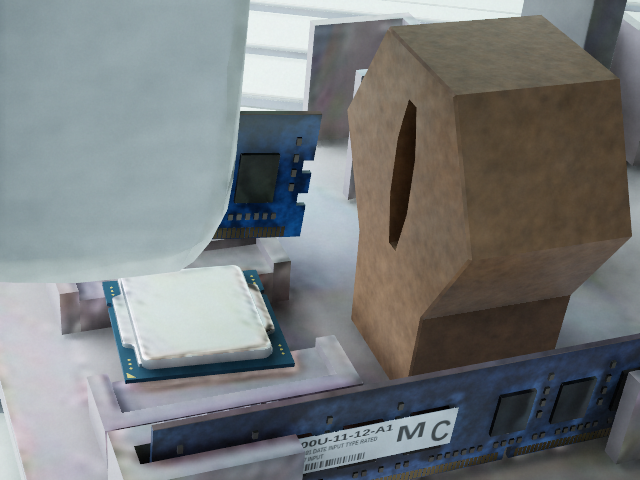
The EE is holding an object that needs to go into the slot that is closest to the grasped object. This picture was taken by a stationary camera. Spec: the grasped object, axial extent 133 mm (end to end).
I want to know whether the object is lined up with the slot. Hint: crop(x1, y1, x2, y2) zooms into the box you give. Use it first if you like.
crop(200, 0, 530, 330)
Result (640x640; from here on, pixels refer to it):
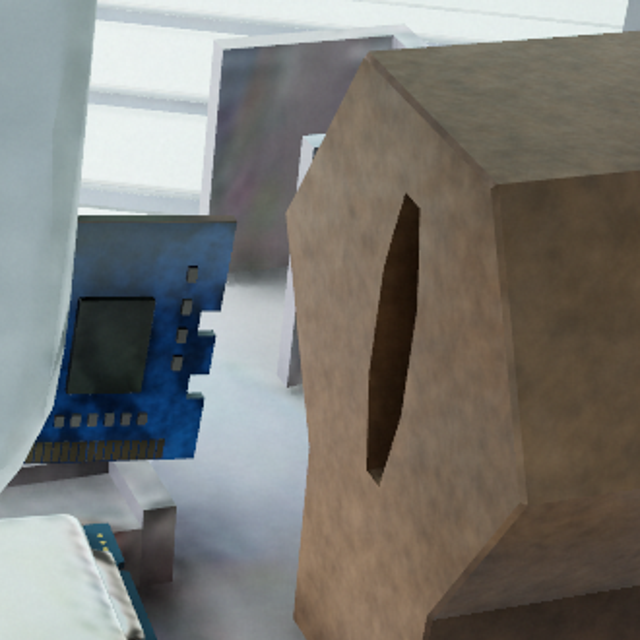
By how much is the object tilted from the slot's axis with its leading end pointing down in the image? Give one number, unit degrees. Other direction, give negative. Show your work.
Leading end at (213, 340)
10 mm back along its center line: (126, 341)
If it were straight, that would be at (126, 350)
The difference has a component of 9.0 px up in the image
At about 9.27 px/mm, that's 9.0 / 9.27 = 1.0 mm
Its tail end leans asin(1.0 / 10) = 6° that way, so its leading end points down in the image
Answer: 6
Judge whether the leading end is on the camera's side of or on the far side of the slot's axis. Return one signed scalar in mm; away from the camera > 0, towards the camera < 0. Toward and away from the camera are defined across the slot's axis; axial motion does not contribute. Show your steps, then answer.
Leading end at (213, 340), slot at (392, 344)
Gap along the axis ≈ 19.5 mm
Pushed straight in, it lands at (375, 321)
Its miss has a component of 14.1 px away from the camera
Scale that way ≈ 3.66 px/mm
Offset = 14.1 / 3.66 = 3.9 mm
Answer: 3.9
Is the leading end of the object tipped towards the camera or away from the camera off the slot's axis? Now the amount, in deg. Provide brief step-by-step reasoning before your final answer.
Leading end at (213, 340)
10 mm back along its center line: (126, 341)
If it were straight, that would be at (126, 350)
The difference has a component of 0.1 px away from the camera
At about 2.84 px/mm, that's 0.1 / 2.84 = 0.0 mm
Its tail end leans asin(0.0 / 10) = 0° that way
Answer: 0°
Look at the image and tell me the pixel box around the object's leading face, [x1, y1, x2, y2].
[190, 217, 237, 457]
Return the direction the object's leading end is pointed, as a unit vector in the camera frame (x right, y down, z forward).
[0.94, -0.03, 0.34]
